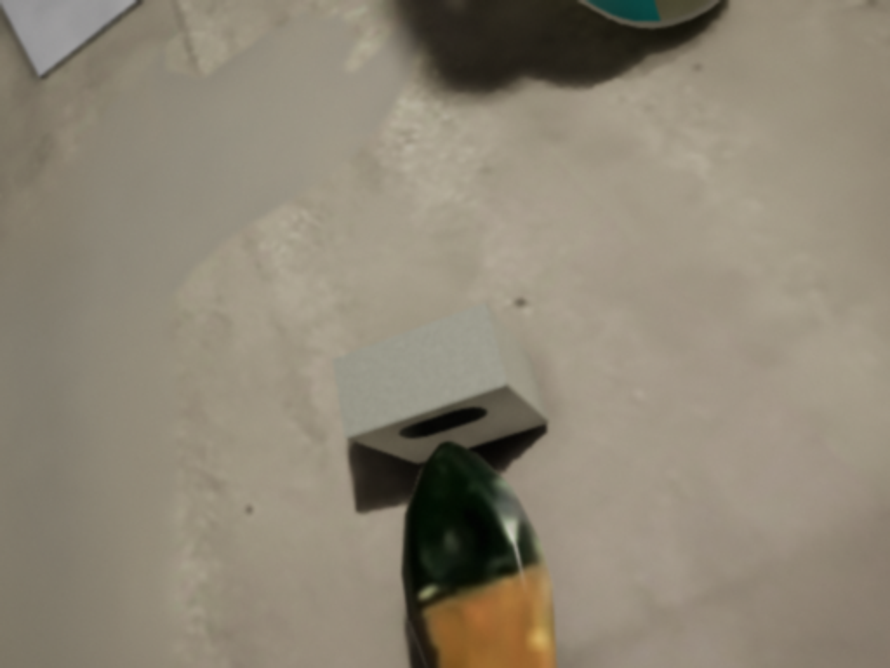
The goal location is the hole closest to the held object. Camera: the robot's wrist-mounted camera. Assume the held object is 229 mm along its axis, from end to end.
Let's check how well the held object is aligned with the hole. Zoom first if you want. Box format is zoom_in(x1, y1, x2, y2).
zoom_in(230, 288, 610, 668)
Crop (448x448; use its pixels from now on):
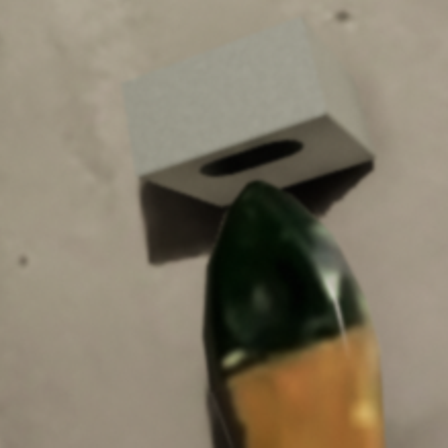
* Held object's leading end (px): [255, 183]
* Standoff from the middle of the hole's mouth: 6.6 mm
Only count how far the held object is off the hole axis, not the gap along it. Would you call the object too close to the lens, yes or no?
Yes
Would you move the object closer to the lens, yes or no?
No
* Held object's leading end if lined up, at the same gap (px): [257, 185]
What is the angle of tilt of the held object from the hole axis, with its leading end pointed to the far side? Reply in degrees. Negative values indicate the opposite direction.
1
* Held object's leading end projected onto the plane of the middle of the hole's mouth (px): [249, 156]
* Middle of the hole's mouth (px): [251, 159]
